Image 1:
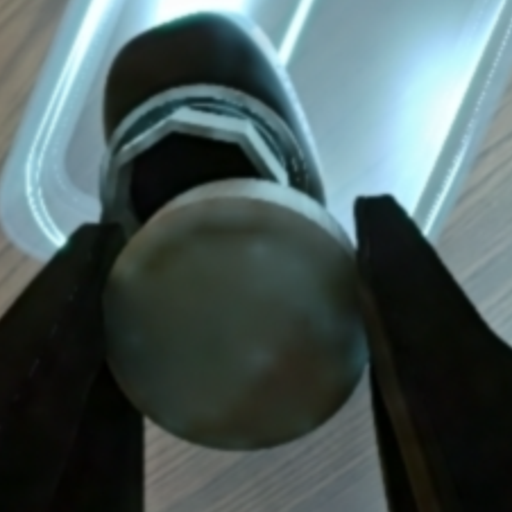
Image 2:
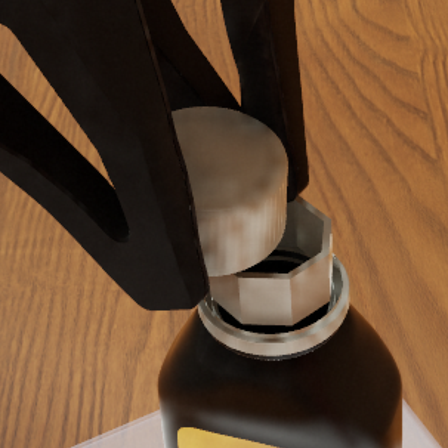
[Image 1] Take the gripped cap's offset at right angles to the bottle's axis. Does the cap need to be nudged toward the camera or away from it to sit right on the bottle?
Toward it
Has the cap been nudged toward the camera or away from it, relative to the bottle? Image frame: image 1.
Away from it
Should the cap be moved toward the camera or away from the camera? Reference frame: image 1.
toward the camera
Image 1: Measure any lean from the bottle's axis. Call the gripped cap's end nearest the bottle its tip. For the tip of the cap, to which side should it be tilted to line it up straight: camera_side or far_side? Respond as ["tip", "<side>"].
["tip", "camera_side"]
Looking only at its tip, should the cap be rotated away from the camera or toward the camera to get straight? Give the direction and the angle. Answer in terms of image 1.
Toward the camera, 5°
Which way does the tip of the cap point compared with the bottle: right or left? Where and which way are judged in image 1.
Right
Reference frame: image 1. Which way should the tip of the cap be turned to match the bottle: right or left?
Left
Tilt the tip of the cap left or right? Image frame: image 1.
Left
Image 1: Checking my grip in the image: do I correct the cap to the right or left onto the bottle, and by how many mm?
Left, 8.8 mm
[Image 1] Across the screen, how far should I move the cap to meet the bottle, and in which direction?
8.8 mm to the left
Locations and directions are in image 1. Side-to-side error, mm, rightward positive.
8.8 mm
